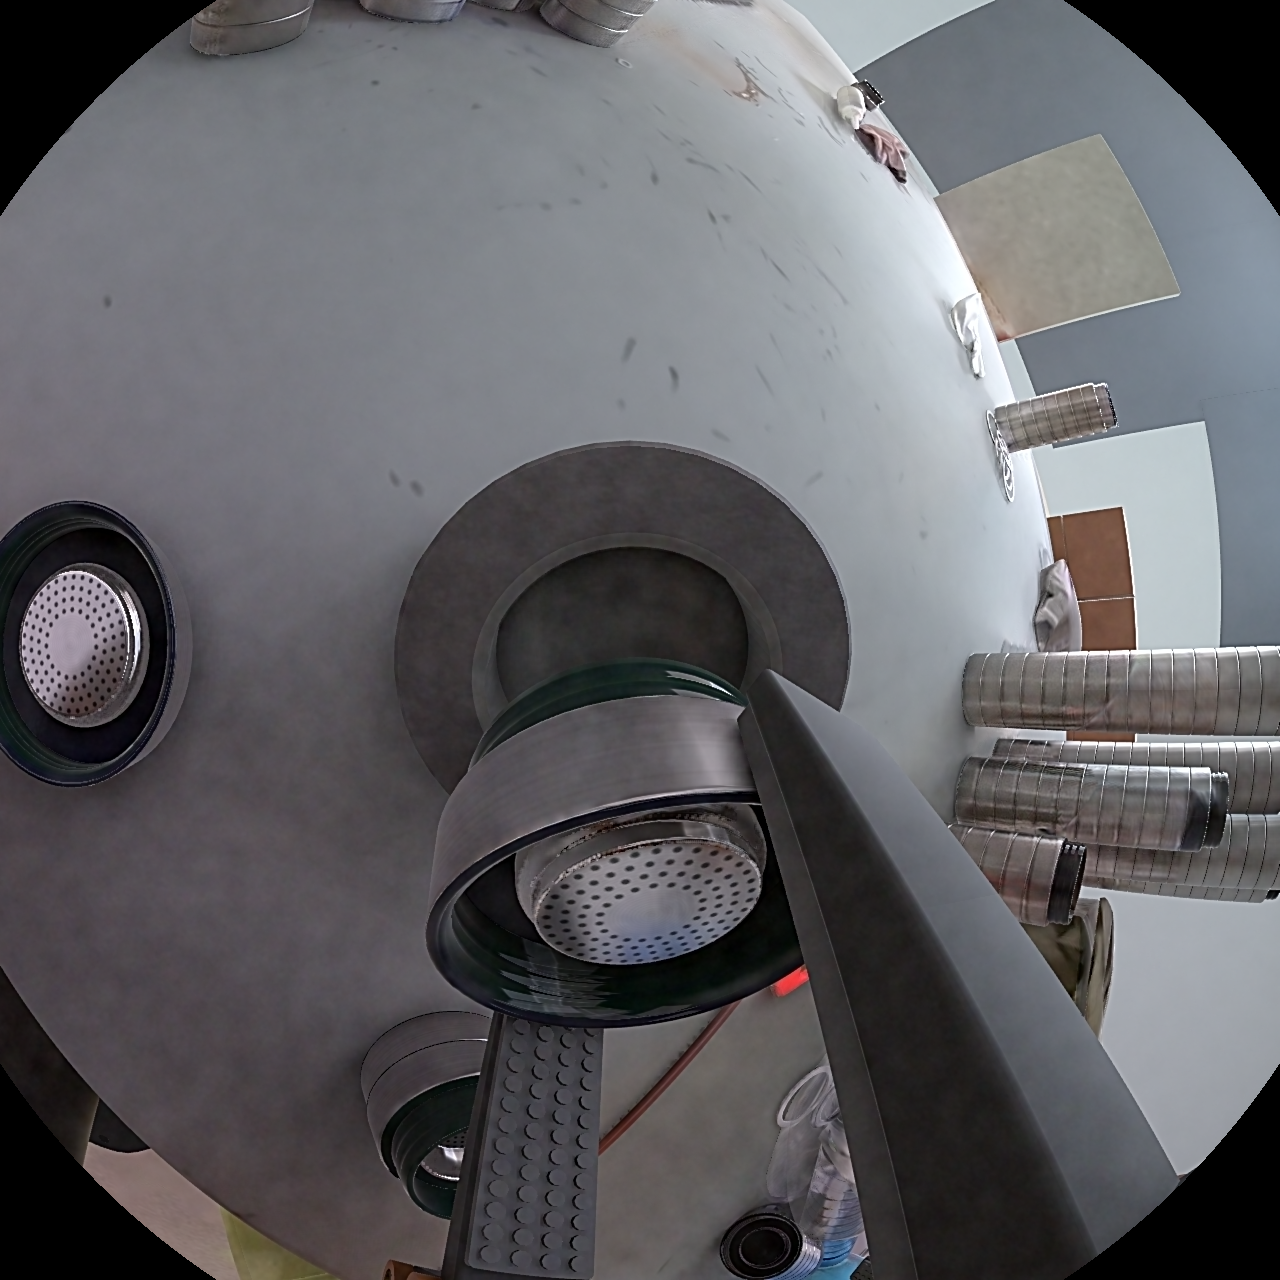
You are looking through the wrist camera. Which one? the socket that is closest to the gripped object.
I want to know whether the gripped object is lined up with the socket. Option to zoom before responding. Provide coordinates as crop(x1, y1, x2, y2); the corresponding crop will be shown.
crop(330, 330, 950, 950)
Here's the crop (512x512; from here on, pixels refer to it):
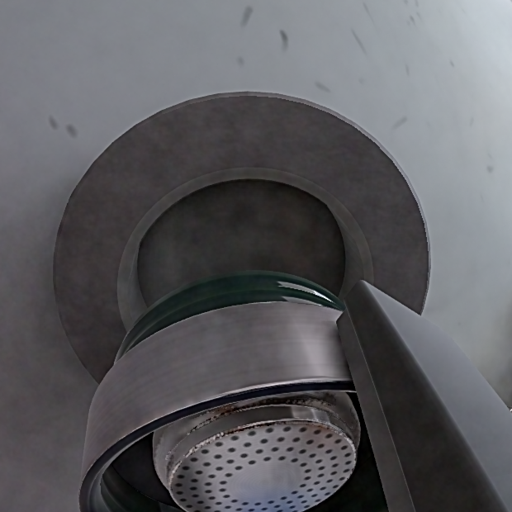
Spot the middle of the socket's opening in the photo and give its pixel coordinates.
(248, 298)
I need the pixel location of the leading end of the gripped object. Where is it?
(242, 376)
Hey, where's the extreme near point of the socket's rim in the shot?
(231, 180)
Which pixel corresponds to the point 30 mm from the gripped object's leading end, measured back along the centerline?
(265, 482)
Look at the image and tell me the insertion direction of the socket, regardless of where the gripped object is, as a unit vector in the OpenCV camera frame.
[-0.10, -0.36, 0.93]
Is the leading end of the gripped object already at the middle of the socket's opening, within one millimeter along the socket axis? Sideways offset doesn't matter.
No
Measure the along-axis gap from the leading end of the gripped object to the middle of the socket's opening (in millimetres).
15 mm
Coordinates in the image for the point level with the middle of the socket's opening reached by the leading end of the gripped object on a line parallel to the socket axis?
(237, 343)
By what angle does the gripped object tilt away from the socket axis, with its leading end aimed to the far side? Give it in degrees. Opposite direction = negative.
-8
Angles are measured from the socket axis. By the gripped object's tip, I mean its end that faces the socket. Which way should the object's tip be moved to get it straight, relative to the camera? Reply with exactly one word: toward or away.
away
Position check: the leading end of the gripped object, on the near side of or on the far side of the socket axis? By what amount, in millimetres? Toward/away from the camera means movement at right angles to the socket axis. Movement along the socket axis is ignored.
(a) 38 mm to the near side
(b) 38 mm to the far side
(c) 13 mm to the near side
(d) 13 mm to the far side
d
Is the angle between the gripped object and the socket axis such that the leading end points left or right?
Left
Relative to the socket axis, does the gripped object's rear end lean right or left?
Right
